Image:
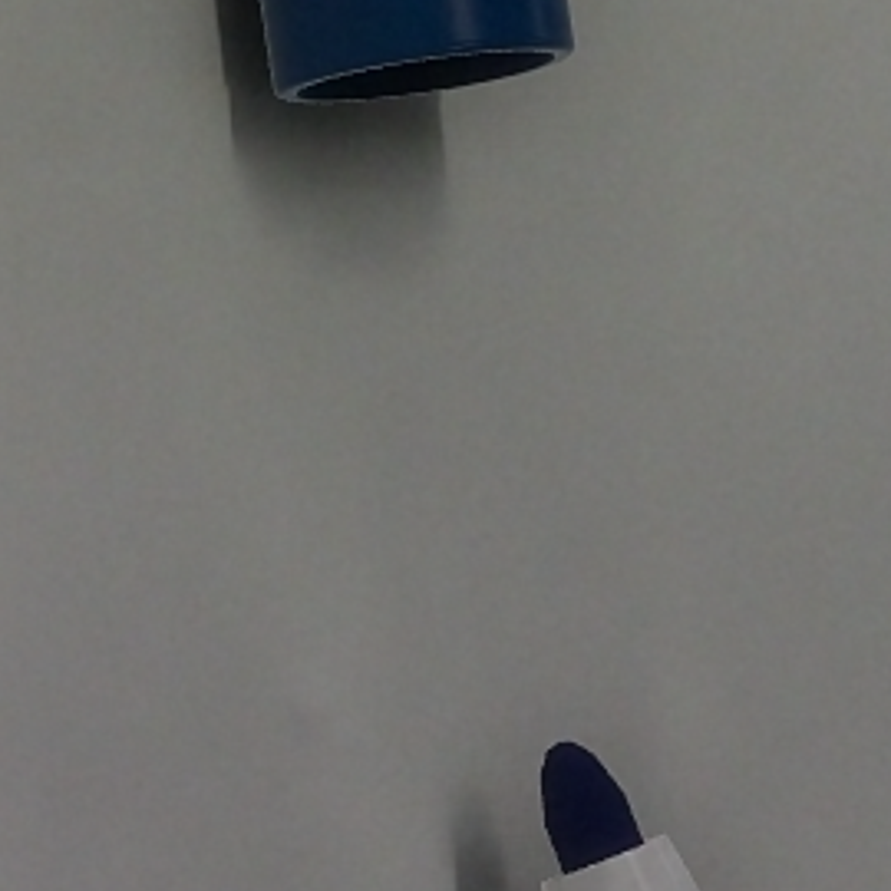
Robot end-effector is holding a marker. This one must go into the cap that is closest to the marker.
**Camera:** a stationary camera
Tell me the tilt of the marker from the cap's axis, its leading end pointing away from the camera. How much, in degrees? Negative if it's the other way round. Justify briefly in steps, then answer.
If it were straight, the marker would be seen about 97° from end-on
It's seen about 90° from end-on
Its rear end leans 97 - 90 = 7° towards the camera, so its leading end points away from the camera
So: 7
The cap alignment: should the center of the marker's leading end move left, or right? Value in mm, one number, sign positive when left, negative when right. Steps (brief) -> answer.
Leading end at (558, 741), cap at (424, 76)
Gap along the axis ≈ 34.6 mm
Pushed straight in, it lands at (455, 74)
Its miss has a component of 30.9 px right
Scale that way ≈ 18.76 px/mm
Offset = 30.9 / 18.76 = 1.6 mm
So: 1.6
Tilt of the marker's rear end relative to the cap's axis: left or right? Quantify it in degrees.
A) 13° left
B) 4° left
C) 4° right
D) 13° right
D
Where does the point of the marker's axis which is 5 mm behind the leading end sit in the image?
(596, 839)
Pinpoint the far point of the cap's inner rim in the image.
(427, 91)
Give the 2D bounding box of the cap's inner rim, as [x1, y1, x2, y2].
[297, 51, 552, 100]
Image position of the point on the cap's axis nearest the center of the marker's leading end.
(526, 748)
